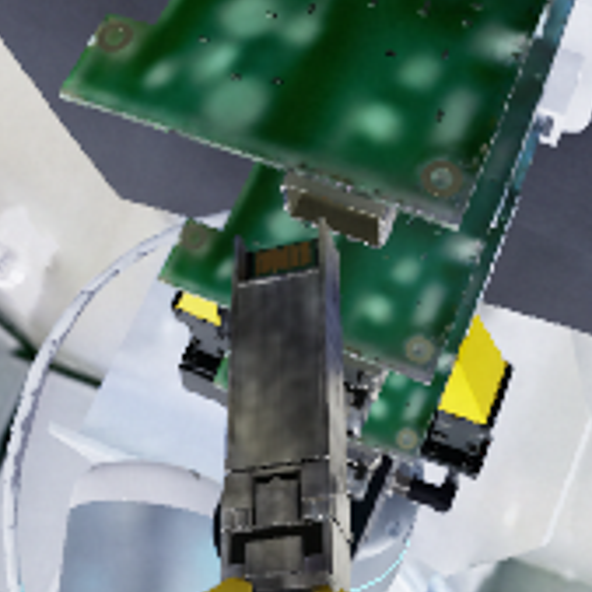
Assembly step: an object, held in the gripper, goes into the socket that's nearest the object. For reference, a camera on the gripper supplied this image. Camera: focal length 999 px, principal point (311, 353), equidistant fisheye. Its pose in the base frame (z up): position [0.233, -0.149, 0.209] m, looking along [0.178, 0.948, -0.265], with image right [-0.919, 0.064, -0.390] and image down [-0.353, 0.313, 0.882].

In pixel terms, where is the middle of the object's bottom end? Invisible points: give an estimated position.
(286, 240)
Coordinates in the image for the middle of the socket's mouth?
(333, 216)
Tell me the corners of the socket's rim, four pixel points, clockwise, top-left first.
(285, 185), (378, 217), (378, 246), (290, 215)
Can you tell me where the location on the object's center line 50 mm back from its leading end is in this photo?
(286, 557)
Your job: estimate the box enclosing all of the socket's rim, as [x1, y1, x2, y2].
[285, 185, 378, 246]
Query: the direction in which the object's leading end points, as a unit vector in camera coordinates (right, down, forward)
[-0.01, -0.81, 0.58]
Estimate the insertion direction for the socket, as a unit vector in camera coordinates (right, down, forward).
[0.39, -0.88, 0.26]
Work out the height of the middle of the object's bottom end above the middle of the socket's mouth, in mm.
4.3 mm
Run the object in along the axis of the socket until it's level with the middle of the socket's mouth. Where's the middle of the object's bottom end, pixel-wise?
(298, 216)
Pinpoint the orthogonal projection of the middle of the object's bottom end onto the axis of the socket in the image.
(321, 241)
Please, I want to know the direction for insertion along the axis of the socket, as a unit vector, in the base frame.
[0.00, 0.00, -1.00]
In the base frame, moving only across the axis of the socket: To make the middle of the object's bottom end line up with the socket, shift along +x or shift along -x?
-x
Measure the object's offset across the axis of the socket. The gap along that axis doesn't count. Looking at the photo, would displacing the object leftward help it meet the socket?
No
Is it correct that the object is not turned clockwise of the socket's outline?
Yes
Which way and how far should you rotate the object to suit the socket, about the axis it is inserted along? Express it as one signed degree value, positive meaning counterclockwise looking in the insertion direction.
-15.5°
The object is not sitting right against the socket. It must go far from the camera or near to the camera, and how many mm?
Near to the camera, by 5.5 mm.
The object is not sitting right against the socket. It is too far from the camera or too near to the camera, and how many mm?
Too far from the camera, by 5.5 mm.
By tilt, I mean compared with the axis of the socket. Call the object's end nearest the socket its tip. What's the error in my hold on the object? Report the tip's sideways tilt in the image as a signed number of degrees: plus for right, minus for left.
-18.6°
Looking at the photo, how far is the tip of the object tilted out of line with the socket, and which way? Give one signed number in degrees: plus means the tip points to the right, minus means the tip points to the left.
-18.6°
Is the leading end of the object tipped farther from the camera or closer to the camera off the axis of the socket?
farther
